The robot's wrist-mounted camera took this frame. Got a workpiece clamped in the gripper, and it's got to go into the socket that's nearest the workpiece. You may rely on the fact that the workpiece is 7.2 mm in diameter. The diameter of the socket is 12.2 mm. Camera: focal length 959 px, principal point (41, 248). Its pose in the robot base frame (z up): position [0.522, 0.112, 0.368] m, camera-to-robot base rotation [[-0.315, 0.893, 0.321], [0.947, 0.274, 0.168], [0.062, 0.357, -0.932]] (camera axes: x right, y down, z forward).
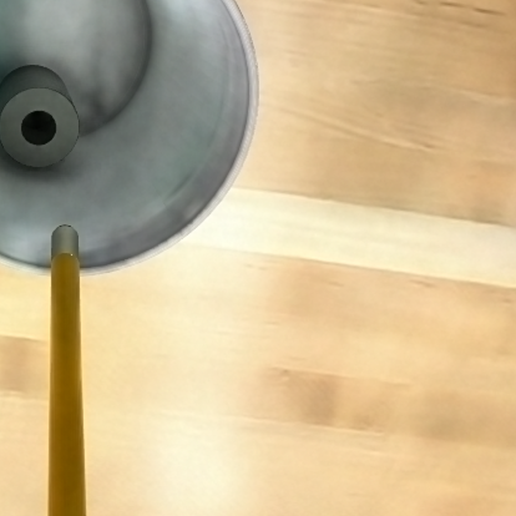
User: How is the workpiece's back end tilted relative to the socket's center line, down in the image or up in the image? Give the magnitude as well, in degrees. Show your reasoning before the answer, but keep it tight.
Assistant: Leading end at (64, 233)
50 mm back along its center line: (65, 352)
If it were straight, that would be at (84, 311)
The difference has a component of 42.7 px down in the image
At about 4.09 px/mm, that's 42.7 / 4.09 = 10.4 mm
Its back end leans asin(10.4 / 50) = 12° that way, so its leading end points up in the image
Answer: 12° down
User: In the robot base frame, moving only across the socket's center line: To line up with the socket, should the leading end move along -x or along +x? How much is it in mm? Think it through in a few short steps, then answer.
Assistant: Move right ≈ -2.1 mm, along [-0.32, 0.95, 0.00]
Move down in the image ≈ -8.6 mm, along [0.95, 0.32, 0.00]
x: -2.1 × -0.32 + -8.6 × 0.95 = -7.5 mm
Answer: 7.5 mm -x
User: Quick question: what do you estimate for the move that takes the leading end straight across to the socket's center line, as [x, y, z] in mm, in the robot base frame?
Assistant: [-7.5, -4.7, 0.0]
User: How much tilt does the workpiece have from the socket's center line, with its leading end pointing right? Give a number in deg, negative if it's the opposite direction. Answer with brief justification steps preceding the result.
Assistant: Leading end at (64, 233)
50 mm back along its center line: (65, 352)
If it were straight, that would be at (84, 311)
The difference has a component of 17.6 px left
At about 4.52 px/mm, that's 17.6 / 4.52 = 3.9 mm
Its back end leans asin(3.9 / 50) = 4° that way, so its leading end points right
Answer: +4
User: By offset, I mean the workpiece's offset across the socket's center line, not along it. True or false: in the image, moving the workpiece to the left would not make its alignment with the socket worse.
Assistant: True
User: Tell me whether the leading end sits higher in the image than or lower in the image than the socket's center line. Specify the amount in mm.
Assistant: 8.6 mm lower
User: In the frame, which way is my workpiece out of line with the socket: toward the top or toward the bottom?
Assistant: bottom
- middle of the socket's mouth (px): (38, 128)
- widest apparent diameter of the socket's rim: 36 px
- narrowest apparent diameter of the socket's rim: 34 px
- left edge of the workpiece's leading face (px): (53, 233)
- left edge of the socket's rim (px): (20, 128)
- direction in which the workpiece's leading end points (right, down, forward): [0.02, -0.54, 0.84]
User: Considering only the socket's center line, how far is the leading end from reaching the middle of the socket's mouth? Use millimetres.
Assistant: Unclear when looking along the axis: about 60 to 95 mm. A look from the side would help.
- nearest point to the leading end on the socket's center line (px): (57, 202)
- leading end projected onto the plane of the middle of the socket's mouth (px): (44, 152)
